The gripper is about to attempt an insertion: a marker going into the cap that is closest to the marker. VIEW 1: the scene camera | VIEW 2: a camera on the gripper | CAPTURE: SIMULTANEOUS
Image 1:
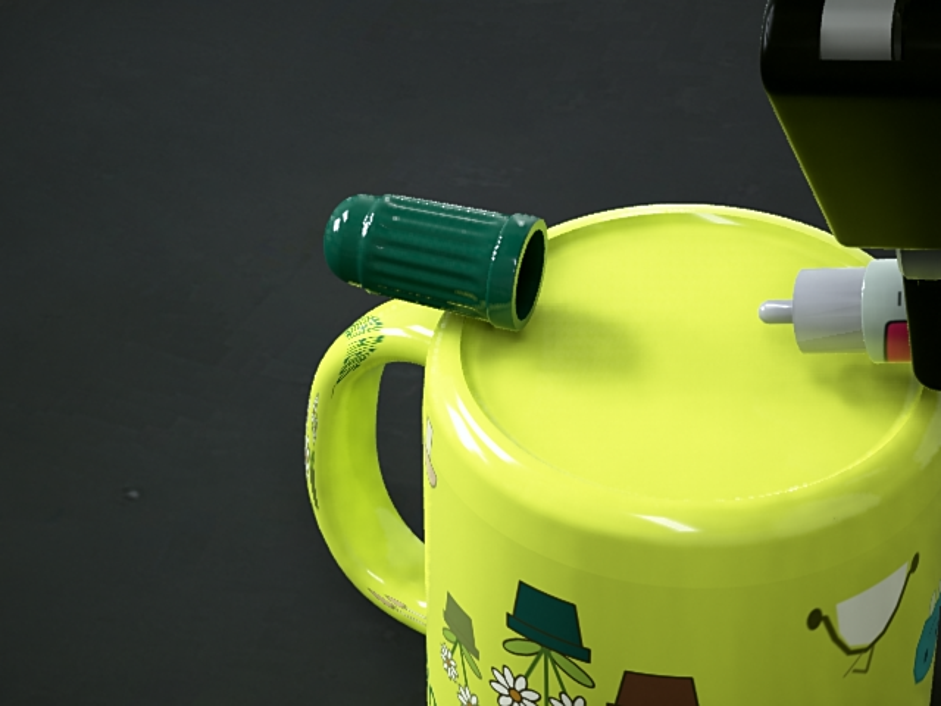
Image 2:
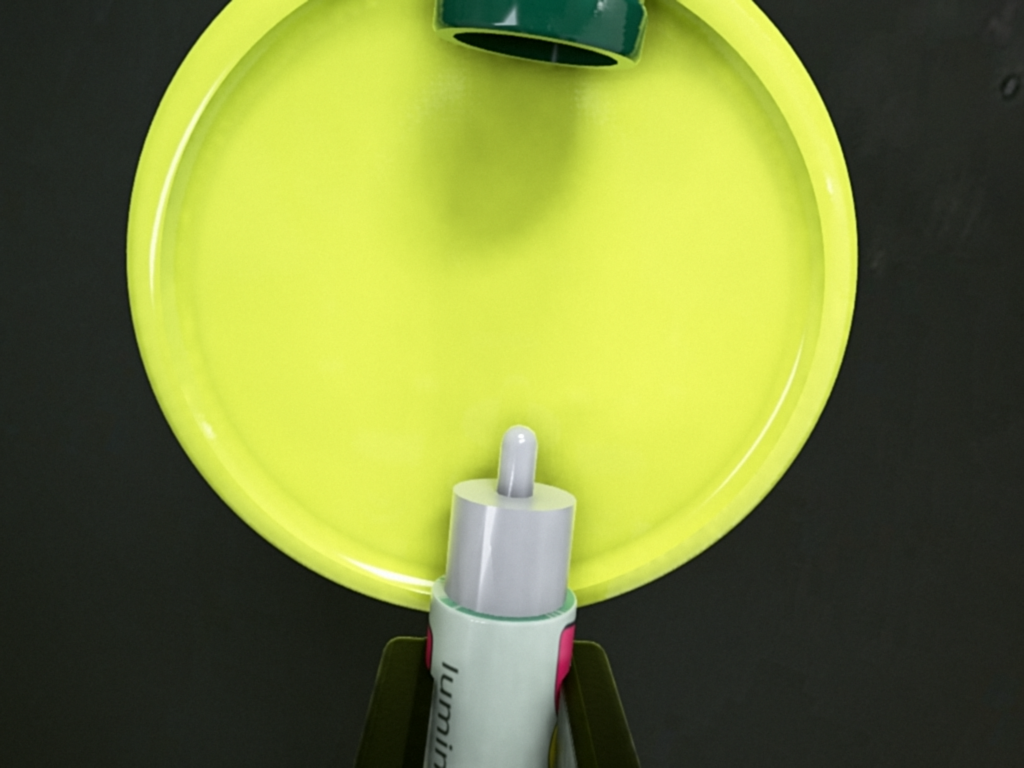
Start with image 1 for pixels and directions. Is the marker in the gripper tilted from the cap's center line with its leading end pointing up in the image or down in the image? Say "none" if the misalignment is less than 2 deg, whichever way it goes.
down
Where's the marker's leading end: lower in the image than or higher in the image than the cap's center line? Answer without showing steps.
higher
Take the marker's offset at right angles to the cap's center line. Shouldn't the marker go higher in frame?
No
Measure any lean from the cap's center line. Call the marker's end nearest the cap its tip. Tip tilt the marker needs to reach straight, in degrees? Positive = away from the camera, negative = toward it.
-6°
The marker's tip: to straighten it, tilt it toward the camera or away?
Toward, by 6°.
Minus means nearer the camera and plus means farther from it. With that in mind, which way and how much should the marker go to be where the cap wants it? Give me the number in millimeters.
-4.4 mm
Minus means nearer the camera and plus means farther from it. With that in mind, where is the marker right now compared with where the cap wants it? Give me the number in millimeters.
+4.4 mm
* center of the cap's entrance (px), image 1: (530, 274)
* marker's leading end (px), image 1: (758, 312)
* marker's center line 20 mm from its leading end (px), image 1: (881, 309)
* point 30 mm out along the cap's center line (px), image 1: (710, 312)
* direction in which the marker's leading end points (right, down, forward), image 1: [-0.93, 0.02, 0.36]
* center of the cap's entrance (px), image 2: (535, 50)
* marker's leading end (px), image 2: (521, 425)
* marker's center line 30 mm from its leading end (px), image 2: (497, 689)
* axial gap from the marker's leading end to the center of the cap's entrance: 36.6 mm
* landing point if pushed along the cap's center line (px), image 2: (581, 60)
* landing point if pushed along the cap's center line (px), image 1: (538, 267)
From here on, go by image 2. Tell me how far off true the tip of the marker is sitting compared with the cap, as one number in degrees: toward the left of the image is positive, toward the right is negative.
4°
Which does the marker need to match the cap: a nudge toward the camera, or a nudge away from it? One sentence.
It needs a nudge toward the camera.
